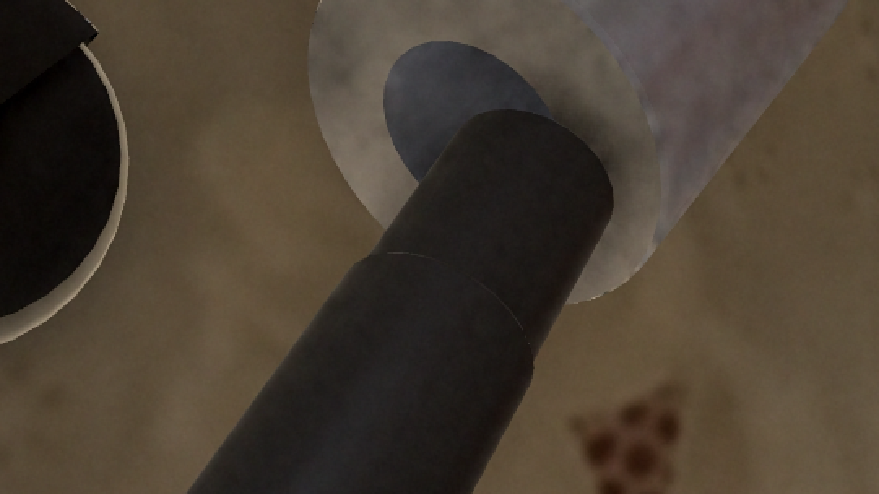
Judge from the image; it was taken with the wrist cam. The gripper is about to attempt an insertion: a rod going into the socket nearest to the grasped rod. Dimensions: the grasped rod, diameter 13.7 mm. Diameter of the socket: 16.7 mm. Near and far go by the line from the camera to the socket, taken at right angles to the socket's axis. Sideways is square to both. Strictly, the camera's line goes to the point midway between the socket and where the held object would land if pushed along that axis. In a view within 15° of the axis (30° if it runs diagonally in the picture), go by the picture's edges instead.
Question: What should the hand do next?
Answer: Swing the rod's rear end 8 degrees toward the top of the picture, pivoting on its leading end. Shift the rod 5 mm toward the top of the picture and 5 mm further from the camera. Then push it straight in.
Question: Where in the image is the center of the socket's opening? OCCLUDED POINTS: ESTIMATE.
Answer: (471, 137)
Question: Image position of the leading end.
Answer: (533, 176)
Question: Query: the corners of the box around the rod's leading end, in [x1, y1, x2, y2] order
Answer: [453, 104, 616, 243]
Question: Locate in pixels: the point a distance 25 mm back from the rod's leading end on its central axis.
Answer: (373, 431)
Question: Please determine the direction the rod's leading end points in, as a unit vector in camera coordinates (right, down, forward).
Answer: [0.43, -0.62, 0.66]
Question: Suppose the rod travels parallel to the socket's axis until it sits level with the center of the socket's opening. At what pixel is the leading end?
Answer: (554, 154)
